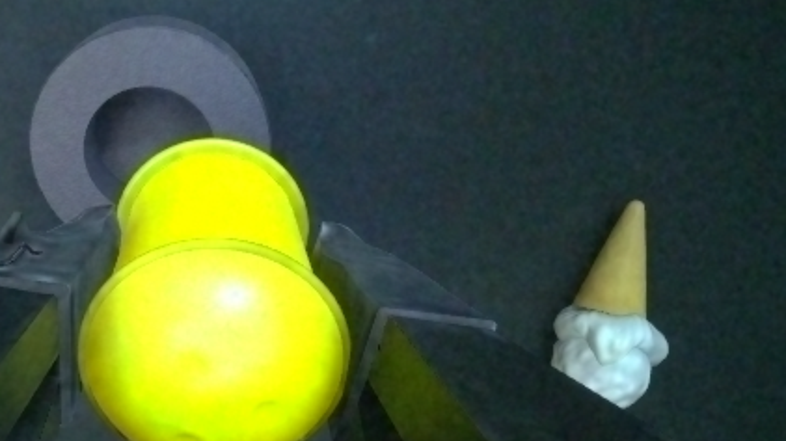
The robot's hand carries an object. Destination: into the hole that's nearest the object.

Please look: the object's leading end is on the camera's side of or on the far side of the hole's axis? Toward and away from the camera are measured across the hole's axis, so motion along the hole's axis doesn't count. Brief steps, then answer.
Leading end at [211, 230], hole at [149, 153]
Gap along the axis ≈ 65.9 mm
Pushed straight in, it lands at [208, 131]
Its miss has a component of 28.7 px towards the camera
Scale that way ≈ 3.56 px/mm
Offset = 28.7 / 3.56 = 8.1 mm
Answer: camera's side
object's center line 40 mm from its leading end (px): [212, 359]
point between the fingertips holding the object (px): [216, 227]
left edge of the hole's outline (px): [83, 144]
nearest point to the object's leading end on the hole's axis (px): [122, 260]
